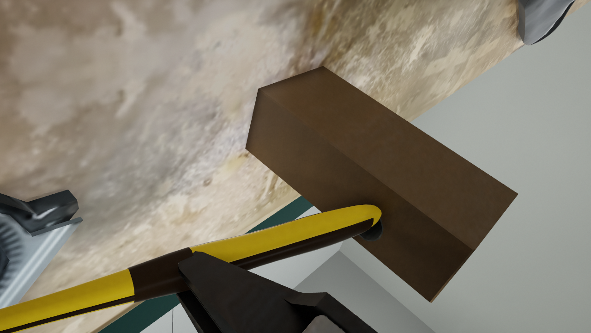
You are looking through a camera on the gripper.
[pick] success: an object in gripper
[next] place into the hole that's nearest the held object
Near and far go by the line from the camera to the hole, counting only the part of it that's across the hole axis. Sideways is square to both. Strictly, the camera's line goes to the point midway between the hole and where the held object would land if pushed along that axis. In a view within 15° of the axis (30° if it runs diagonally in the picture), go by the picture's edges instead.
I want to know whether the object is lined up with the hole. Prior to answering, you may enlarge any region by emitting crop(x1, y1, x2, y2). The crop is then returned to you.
crop(290, 130, 470, 310)
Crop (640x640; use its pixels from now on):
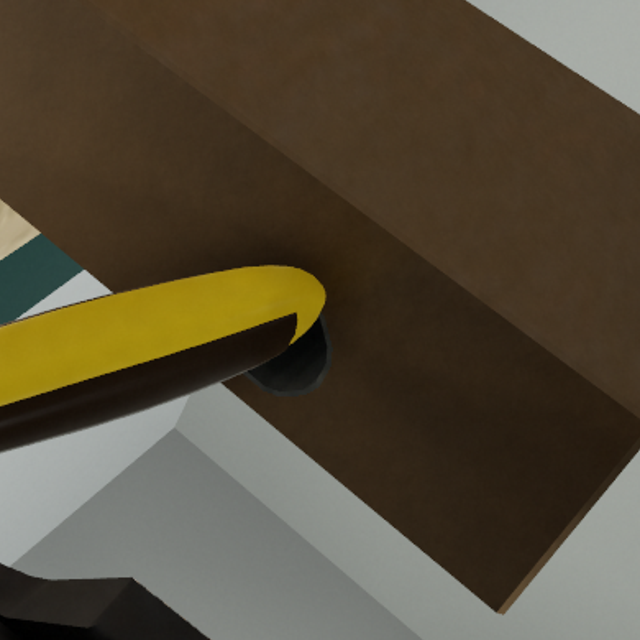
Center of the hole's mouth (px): [275, 337]
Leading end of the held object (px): [314, 298]
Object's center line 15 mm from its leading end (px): [189, 334]
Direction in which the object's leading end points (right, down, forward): [0.84, -0.16, 0.51]
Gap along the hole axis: 2.1 mm
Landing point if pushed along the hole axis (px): [326, 288]
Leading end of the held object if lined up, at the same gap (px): [263, 346]
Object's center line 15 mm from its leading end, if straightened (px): [224, 372]

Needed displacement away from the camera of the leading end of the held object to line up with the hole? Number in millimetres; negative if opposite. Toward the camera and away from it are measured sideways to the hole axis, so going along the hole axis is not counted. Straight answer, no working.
9.4

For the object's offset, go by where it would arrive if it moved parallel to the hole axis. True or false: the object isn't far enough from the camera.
True

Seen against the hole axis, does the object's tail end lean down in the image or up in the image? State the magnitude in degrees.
18 degrees up

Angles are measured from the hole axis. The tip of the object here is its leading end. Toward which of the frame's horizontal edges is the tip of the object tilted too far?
Toward the bottom edge

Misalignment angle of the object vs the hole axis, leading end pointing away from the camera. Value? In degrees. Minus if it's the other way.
-5

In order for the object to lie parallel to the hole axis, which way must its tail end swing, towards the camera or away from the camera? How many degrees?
5 degrees towards
